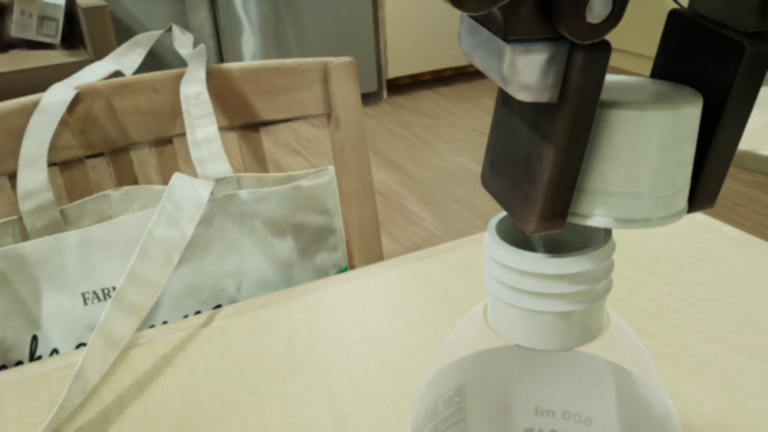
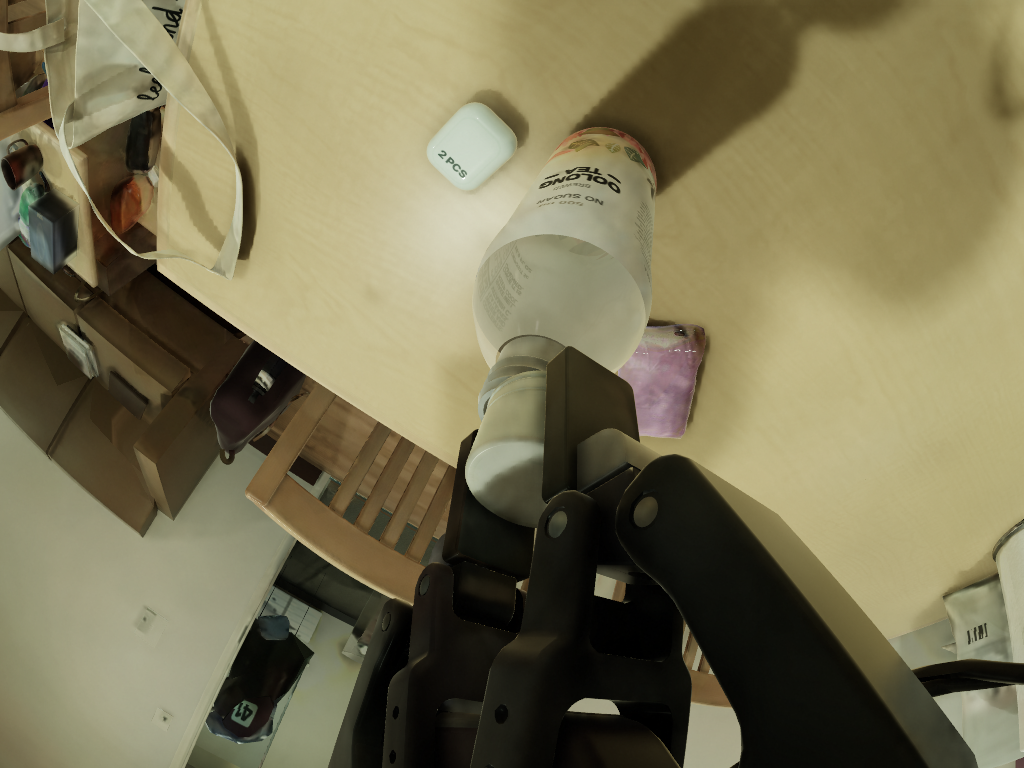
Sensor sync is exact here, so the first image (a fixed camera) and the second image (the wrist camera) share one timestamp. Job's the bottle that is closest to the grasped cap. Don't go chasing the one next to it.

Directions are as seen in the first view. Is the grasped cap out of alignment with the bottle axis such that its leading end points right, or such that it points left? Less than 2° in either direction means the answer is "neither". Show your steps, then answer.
Leading end at (602,200)
20 mm back along its center line: (615,103)
If it were straight, that would be at (609,105)
The difference has a component of 6.7 px right
At about 5.41 px/mm, that's 6.7 / 5.41 = 1.2 mm
Its back end leans asin(1.2 / 20) = 3° that way, so its leading end points left
Answer: Left
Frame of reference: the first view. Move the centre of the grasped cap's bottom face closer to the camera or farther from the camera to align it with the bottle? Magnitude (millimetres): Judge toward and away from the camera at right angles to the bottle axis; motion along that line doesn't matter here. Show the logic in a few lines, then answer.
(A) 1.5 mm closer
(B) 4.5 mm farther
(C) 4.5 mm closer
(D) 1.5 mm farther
The first view: leading end at (602,200), bottle at (548,228)
The second view: leading end at (548,420), bottle at (520,419)
Let g be the gap along the axis, d the offset away from the first view's camera, and s the offset to the right in the first view
s ≈ 10.3 mm
In the first view it looks 6.2 mm out along the axis: 0.9 g + 0.44 d - 0.02 s = 6.2
In the second view it looks -1.9 mm out along the axis: 0.77 g - 0.56 d - 0.31 s = -1.9
Solving: g = 4.9 mm, d = 4.5 mm
Answer: C
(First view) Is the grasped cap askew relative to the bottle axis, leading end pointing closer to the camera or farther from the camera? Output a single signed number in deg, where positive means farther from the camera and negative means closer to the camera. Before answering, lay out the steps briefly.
If it were straight, the grasped cap would be seen about 66° from end-on
It's seen about 71° from end-on
Its back end leans 71 - 66 = 5° farther from the camera, so its leading end points closer to the camera
Answer: -5
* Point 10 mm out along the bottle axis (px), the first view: (550,184)
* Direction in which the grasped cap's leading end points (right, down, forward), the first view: [-0.02, 0.93, 0.36]
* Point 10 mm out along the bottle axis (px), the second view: (511,446)
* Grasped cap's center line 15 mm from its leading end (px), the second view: (537,463)
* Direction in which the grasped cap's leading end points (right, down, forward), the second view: [0.23, -0.60, 0.76]
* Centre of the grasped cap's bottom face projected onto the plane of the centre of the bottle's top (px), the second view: (552,407)
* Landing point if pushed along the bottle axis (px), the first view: (600,222)
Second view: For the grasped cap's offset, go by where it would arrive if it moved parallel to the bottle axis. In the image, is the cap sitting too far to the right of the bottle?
Yes
